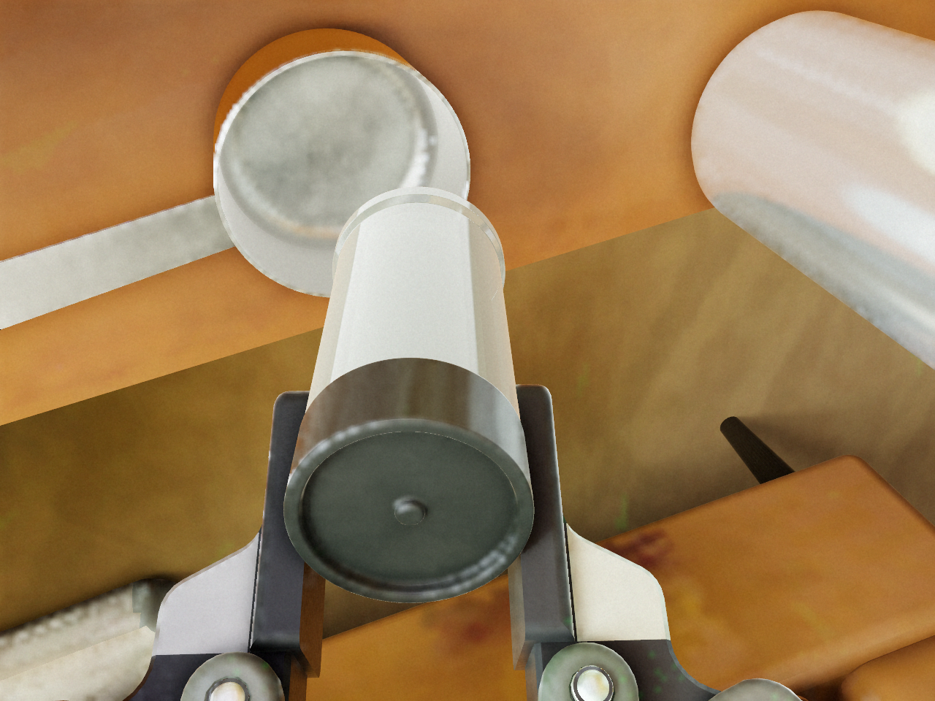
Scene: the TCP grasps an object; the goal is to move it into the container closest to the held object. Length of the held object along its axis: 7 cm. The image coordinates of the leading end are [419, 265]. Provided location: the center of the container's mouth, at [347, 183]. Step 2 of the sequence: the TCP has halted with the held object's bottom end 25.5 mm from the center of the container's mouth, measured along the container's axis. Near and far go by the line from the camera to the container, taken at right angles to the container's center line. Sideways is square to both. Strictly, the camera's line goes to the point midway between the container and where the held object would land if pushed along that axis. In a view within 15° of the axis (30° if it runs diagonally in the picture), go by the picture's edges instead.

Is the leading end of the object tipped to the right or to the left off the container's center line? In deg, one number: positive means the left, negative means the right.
-14

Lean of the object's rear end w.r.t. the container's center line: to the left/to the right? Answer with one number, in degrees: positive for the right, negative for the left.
-14

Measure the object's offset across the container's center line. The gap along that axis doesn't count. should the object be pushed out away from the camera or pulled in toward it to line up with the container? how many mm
pulled in toward the camera, 11 mm
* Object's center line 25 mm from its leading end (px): [416, 332]
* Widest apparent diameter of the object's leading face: 170 px
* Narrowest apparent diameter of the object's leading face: 151 px
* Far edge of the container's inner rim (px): [396, 281]
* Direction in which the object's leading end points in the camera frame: [-0.03, -0.54, 0.84]
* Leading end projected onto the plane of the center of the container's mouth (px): [393, 215]
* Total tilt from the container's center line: 14 deg
